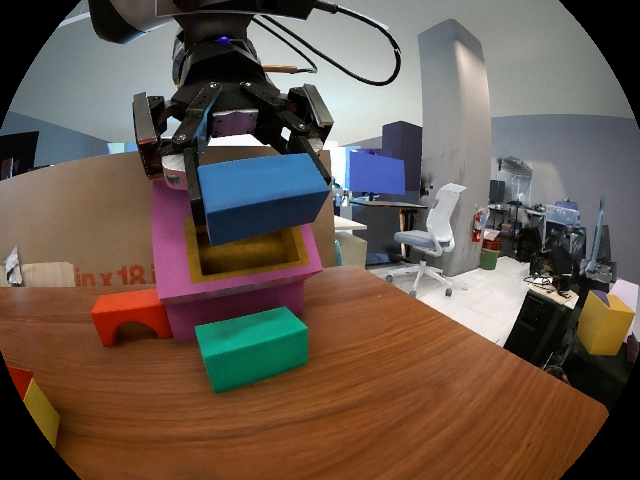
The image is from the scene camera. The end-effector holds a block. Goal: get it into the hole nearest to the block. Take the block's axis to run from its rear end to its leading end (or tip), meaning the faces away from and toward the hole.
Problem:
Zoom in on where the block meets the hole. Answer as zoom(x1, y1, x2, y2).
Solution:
zoom(160, 150, 370, 360)
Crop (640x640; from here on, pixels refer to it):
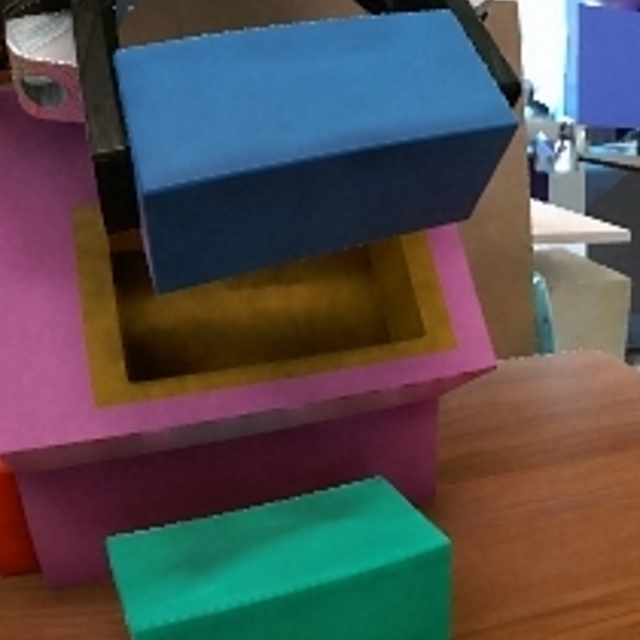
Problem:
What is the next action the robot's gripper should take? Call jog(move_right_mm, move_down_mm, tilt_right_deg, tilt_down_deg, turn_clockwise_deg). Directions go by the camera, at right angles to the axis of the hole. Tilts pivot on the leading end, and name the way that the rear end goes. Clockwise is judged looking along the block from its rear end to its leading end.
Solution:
jog(1.4, 9.8, 11, 7, 5)
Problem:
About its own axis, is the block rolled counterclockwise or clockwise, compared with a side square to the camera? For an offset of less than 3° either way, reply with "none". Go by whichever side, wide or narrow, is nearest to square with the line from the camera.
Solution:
counterclockwise
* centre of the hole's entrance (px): (270,281)
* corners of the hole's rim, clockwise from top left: (106,219), (390,200), (427,337), (128,384)
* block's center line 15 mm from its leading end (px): (307,138)
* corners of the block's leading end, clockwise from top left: (125,163), (413,110), (470,221), (157,298)
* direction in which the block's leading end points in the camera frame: [-0.32, 0.49, 0.81]
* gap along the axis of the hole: 21 mm
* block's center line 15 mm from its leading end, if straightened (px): (323,150)
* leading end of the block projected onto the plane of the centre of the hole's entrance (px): (270,237)
